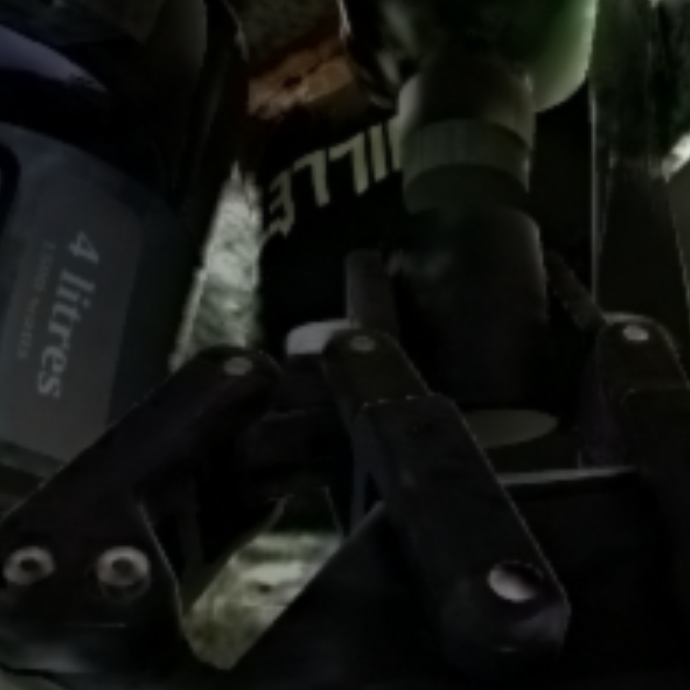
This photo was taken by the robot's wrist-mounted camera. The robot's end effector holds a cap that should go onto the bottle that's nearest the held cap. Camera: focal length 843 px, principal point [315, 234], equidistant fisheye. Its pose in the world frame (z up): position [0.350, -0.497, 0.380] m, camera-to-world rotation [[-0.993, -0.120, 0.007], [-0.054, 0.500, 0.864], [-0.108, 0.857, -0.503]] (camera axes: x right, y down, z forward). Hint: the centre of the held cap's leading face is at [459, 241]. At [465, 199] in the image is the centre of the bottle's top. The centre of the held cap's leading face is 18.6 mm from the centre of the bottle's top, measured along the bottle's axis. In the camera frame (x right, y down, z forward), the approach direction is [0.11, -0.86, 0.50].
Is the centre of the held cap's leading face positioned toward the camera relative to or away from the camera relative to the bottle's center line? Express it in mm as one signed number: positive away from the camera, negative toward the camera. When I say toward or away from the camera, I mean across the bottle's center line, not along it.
-13.4
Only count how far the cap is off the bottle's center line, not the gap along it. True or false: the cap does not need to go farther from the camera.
False
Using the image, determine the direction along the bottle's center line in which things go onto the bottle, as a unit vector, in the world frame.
[0.00, 0.00, -1.00]
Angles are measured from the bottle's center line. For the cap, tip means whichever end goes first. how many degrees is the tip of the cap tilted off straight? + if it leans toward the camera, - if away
+4°
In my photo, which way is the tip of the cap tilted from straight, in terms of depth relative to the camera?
Toward the camera
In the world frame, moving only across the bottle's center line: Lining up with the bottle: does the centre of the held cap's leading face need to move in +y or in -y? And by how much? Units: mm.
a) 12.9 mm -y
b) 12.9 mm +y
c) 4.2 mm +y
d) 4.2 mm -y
b
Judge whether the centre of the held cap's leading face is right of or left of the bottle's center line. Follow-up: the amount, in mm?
left, 1.2 mm
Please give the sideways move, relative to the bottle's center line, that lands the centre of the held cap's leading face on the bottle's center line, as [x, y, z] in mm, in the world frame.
[-3.7, 12.9, 0.0]
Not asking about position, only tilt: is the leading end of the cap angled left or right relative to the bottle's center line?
left
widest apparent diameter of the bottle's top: 125 px
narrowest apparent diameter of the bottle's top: 69 px
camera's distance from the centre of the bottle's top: 18.4 cm
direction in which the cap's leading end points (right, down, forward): [-0.02, -0.89, 0.46]
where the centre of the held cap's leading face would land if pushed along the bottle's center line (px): [460, 163]
